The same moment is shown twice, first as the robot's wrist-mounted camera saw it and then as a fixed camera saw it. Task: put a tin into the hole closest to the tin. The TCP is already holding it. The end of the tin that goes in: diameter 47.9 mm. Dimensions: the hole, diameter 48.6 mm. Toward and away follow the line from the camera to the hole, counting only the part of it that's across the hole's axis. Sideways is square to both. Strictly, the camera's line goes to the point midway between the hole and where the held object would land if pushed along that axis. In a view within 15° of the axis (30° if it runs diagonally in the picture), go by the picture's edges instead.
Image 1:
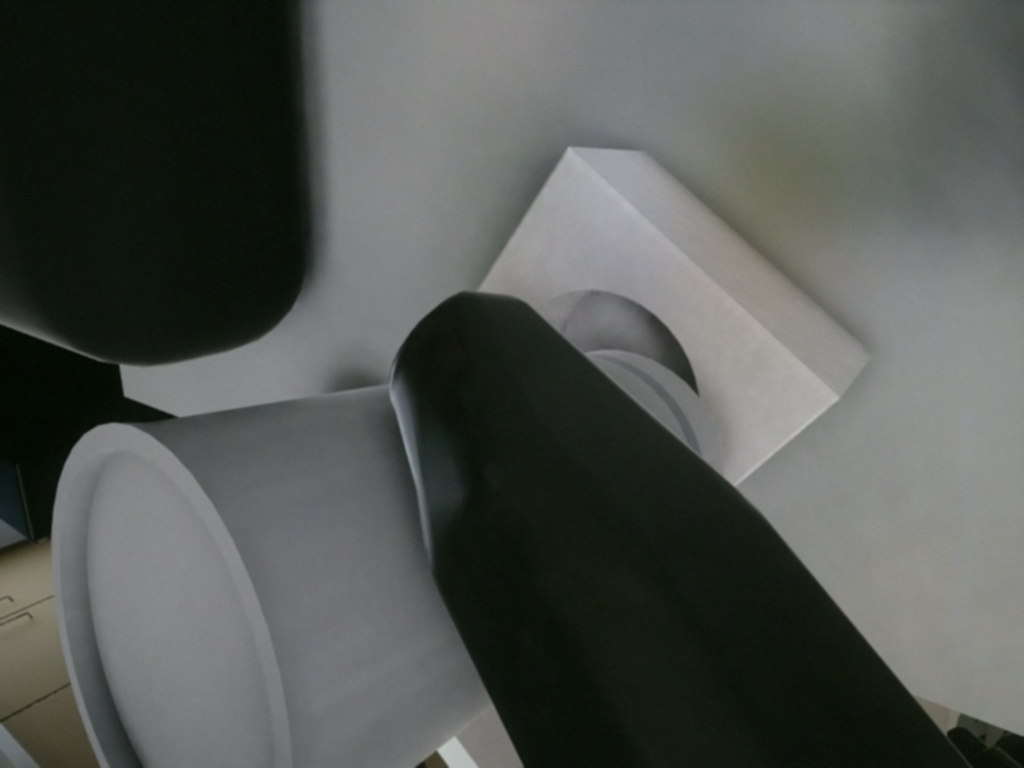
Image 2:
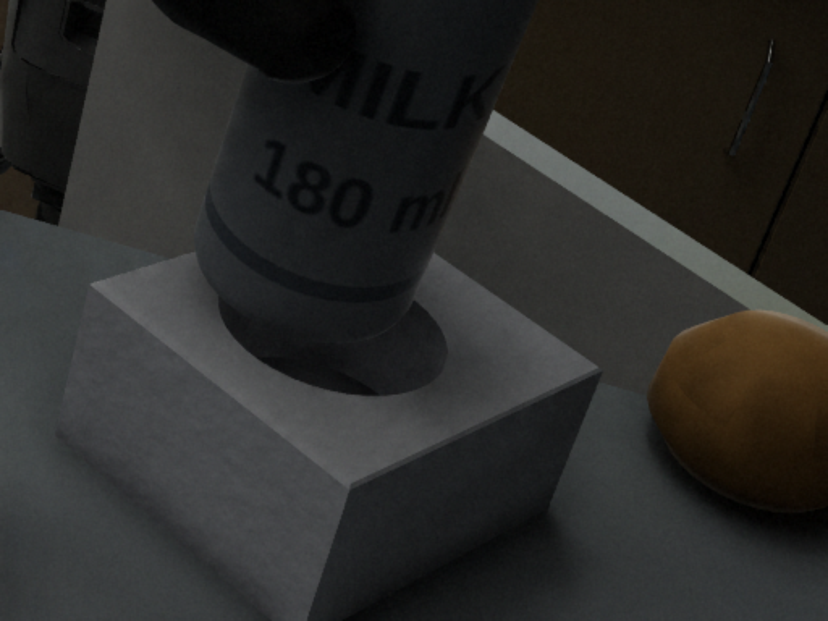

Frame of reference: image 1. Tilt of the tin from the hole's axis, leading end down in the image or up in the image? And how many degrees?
7 deg down

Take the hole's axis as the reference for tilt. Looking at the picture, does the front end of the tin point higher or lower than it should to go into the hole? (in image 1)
lower
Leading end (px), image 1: (620, 459)
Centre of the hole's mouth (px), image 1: (594, 398)
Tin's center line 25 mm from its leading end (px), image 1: (556, 486)
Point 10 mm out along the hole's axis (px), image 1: (571, 410)
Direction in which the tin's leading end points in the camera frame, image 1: [0.61, -0.12, 0.79]
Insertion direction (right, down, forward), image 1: [0.57, -0.24, 0.78]
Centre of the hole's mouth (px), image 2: (334, 324)
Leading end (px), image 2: (302, 268)
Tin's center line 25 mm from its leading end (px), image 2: (336, 175)
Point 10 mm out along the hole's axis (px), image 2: (346, 284)
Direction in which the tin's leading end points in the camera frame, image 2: [-0.31, 0.74, 0.60]
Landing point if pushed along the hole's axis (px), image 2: (297, 285)
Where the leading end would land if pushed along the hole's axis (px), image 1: (629, 452)

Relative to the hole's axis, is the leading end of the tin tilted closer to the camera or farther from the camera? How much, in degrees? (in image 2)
7 deg farther

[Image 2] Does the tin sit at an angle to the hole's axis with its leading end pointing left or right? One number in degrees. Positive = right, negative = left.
-3

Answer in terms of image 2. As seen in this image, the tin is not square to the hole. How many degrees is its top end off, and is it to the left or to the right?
3 degrees, to the right
